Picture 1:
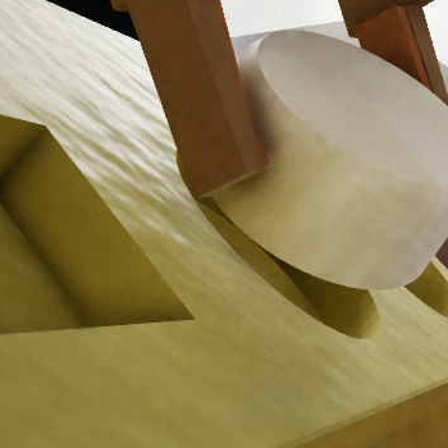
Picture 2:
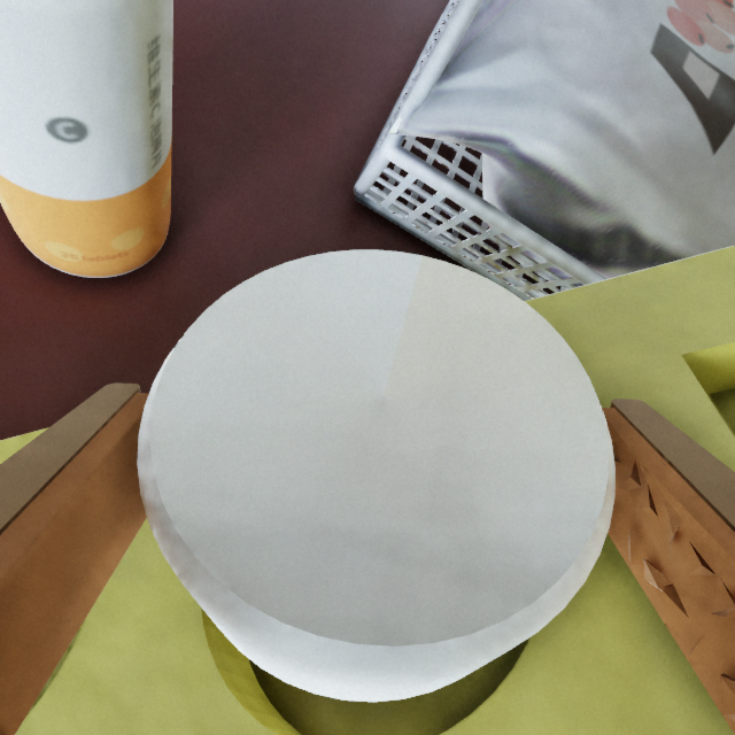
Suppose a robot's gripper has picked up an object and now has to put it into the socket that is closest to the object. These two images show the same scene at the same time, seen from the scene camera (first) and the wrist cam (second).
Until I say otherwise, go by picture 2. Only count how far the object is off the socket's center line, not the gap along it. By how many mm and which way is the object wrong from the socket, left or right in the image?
5 mm right

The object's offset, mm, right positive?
5 mm

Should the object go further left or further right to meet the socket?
left

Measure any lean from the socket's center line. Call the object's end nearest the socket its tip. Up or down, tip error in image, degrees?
Up 3°

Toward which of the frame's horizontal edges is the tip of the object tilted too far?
Toward the top edge

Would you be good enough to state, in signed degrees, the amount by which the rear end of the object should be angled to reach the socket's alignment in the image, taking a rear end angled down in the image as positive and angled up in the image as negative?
-3°

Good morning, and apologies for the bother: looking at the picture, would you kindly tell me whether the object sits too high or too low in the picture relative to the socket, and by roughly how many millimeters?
Too high, by 2 mm

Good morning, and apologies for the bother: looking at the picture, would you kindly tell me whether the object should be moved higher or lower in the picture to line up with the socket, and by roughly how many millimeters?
Lower, by 2 mm

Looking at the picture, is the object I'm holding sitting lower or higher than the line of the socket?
higher

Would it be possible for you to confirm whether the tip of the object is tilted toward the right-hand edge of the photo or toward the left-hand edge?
It is tilted toward the left-hand edge.

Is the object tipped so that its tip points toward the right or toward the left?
Its tip points toward the left.
